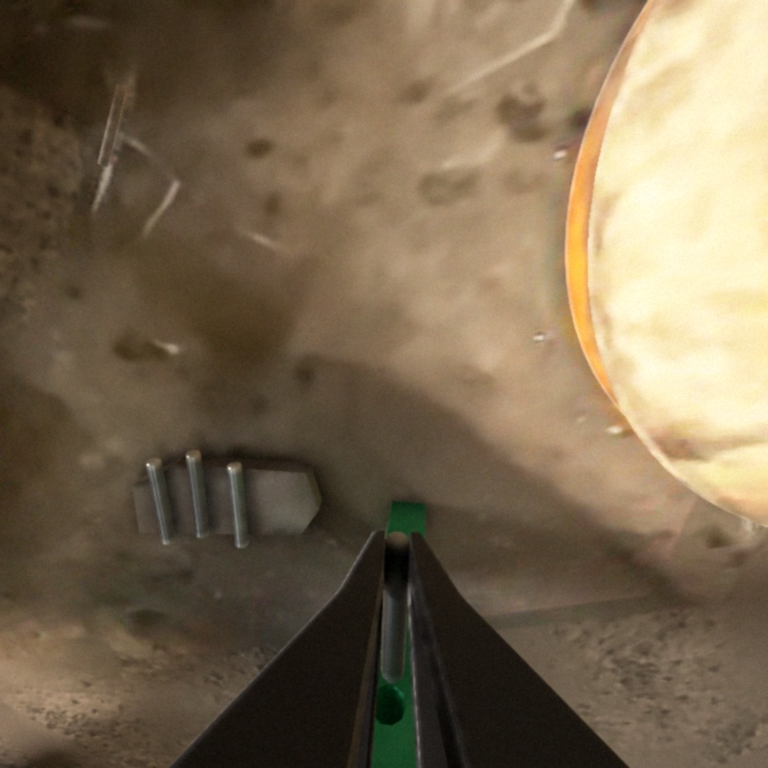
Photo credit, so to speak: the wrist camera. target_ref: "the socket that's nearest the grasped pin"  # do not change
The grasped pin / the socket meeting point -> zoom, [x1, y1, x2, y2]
[290, 580, 460, 750]
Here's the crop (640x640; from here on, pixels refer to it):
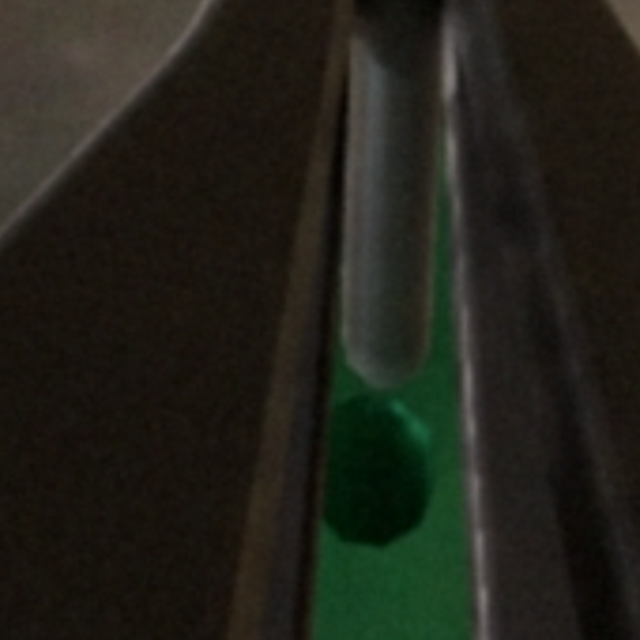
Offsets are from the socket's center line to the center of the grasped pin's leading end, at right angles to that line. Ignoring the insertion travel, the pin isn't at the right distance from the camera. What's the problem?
It's too far from the camera.
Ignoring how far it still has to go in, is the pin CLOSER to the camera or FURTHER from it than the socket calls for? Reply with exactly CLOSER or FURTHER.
FURTHER
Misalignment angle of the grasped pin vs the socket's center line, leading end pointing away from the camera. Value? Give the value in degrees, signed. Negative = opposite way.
1
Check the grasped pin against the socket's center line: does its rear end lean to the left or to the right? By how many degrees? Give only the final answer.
0 degrees
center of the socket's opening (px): x=369, y=467
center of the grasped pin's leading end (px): x=385, y=352
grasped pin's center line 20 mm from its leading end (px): x=391, y=183
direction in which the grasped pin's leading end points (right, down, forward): [-0.02, 0.94, 0.34]
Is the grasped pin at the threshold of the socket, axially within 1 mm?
no
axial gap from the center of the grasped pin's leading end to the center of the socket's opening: 9.5 mm
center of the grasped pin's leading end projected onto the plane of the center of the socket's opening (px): x=381, y=428
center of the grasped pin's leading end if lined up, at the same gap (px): x=373, y=390
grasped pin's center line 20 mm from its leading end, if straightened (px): x=393, y=178
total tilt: 1 degree
